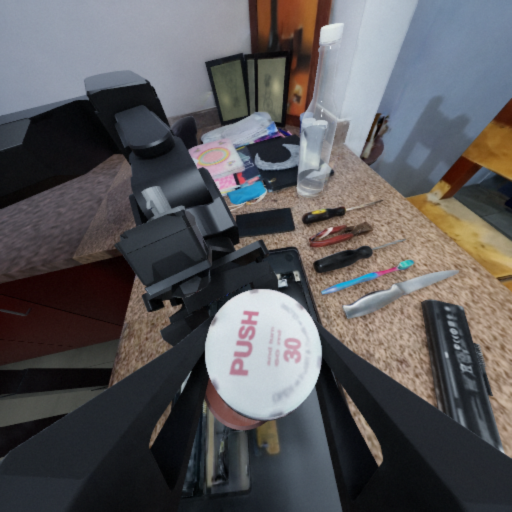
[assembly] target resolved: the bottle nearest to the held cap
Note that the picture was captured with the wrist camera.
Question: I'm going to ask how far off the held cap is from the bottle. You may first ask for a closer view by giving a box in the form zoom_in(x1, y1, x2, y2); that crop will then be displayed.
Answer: zoom_in(170, 220, 420, 470)
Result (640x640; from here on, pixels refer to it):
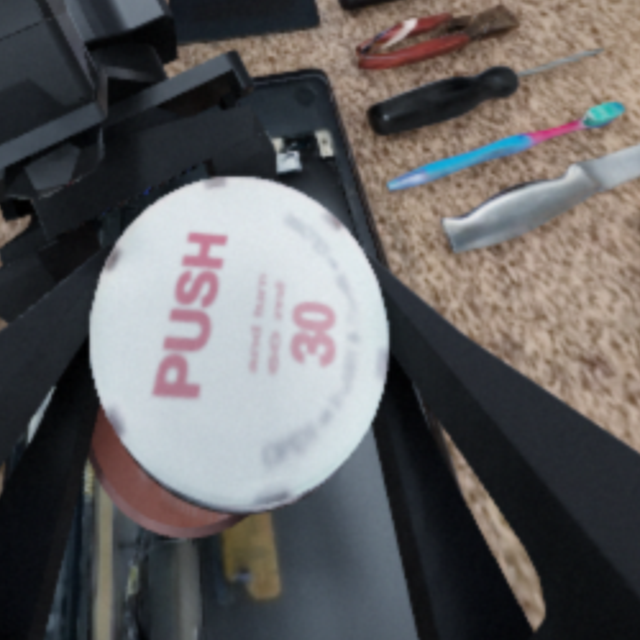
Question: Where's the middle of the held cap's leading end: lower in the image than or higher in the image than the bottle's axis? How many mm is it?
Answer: higher, 10.4 mm
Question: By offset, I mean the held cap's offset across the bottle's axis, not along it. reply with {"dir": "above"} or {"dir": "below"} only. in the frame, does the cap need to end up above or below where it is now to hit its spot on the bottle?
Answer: {"dir": "below"}
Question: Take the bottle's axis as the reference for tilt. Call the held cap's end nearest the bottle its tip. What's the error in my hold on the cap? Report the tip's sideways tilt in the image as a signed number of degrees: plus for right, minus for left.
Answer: -6.2°
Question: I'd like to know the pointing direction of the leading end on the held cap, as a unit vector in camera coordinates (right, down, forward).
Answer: [0.02, 0.67, 0.74]
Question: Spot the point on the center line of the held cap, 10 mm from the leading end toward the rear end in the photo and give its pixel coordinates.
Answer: [237, 309]
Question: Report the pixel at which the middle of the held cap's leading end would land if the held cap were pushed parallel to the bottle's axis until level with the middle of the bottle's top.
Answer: [240, 327]
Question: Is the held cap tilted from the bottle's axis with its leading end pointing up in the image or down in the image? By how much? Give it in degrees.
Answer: down, 8.3 degrees
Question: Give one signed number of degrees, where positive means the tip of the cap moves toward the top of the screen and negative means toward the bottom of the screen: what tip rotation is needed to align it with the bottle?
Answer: 8.3
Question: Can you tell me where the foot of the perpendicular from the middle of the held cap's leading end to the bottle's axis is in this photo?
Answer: [180, 381]
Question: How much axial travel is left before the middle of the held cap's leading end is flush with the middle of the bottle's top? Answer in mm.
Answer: Unclear when looking along the axis: about 0 to 12 mm. A side view would settle it.
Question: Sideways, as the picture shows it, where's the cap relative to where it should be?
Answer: Too far right
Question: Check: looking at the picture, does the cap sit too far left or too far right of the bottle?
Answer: Too far right
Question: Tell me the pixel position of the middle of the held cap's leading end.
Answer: [236, 323]
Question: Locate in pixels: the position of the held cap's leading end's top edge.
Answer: [234, 198]
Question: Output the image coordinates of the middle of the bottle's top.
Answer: [188, 381]
